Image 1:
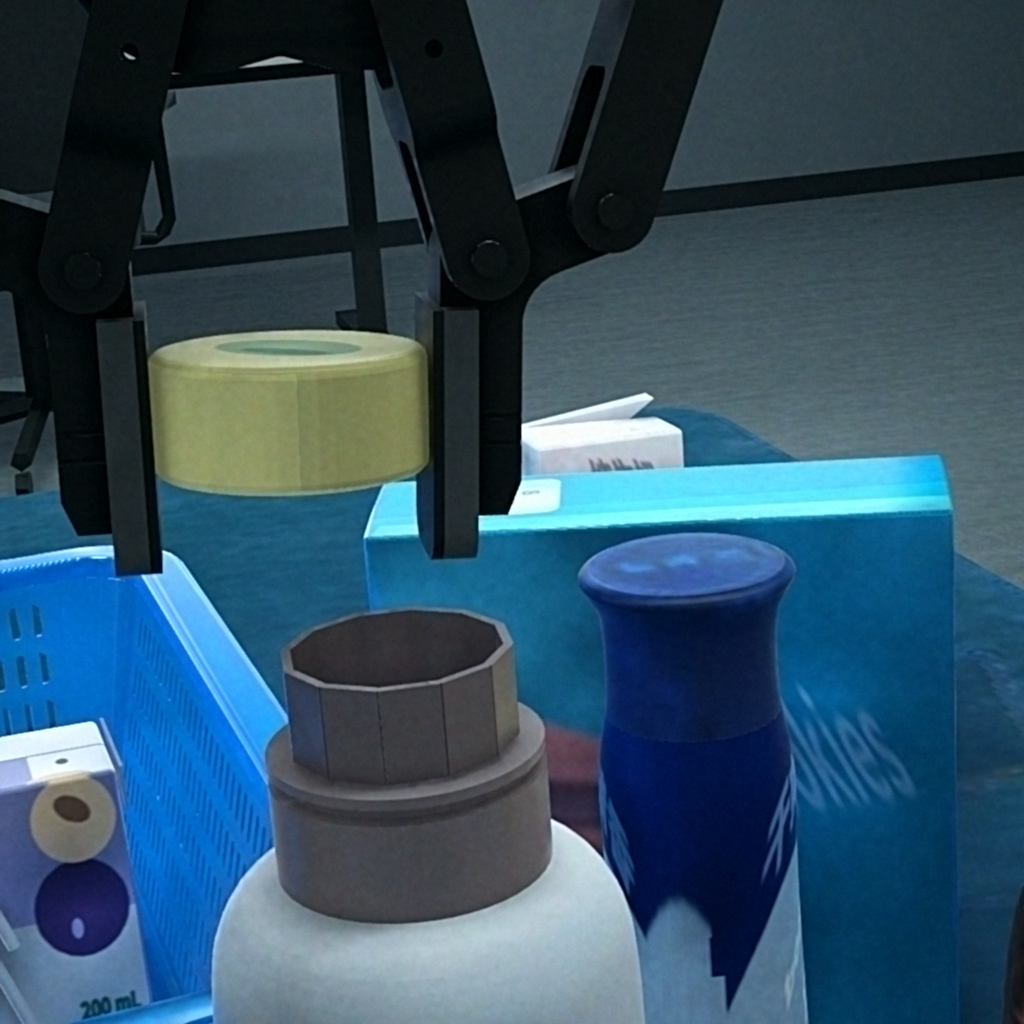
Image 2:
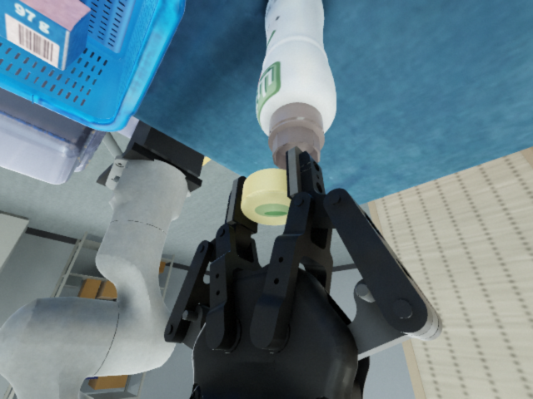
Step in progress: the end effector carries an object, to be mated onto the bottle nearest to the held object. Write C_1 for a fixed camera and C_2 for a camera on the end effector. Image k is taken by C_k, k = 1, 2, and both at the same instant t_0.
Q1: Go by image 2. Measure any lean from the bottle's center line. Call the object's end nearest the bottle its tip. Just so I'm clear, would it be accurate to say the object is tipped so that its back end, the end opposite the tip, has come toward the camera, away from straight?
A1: Yes
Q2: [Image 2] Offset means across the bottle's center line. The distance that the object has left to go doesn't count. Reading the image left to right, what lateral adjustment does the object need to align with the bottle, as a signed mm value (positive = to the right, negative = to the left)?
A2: +15 mm
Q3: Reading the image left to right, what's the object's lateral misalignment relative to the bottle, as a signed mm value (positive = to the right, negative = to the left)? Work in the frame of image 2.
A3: -15 mm
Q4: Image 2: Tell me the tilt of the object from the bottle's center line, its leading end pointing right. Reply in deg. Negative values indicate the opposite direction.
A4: -1
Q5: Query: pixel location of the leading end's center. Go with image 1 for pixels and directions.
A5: (292, 469)
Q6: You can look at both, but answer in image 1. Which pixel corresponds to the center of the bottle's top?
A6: (395, 646)
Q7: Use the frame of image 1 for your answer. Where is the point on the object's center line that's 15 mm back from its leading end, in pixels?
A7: (288, 367)
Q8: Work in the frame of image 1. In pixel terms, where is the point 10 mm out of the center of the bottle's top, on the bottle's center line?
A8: (389, 582)
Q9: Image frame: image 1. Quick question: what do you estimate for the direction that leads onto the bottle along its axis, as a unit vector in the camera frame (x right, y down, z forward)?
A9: [0.07, 0.95, 0.29]
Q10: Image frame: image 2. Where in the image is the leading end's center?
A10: (273, 187)
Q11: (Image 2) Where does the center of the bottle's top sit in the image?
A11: (296, 158)
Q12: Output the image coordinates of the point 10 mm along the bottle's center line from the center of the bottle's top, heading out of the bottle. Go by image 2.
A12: (296, 169)
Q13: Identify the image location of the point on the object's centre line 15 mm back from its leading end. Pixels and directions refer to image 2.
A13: (273, 206)
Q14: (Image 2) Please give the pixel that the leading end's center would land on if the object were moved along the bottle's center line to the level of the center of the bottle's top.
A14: (274, 157)
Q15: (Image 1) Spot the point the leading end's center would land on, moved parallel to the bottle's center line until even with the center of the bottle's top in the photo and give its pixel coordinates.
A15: (310, 634)
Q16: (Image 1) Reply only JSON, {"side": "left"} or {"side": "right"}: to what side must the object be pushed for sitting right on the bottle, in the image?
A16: {"side": "right"}
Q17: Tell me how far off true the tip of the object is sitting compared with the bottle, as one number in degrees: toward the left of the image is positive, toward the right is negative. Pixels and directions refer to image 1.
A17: 4°
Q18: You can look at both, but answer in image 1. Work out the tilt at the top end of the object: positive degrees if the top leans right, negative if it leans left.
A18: +4°
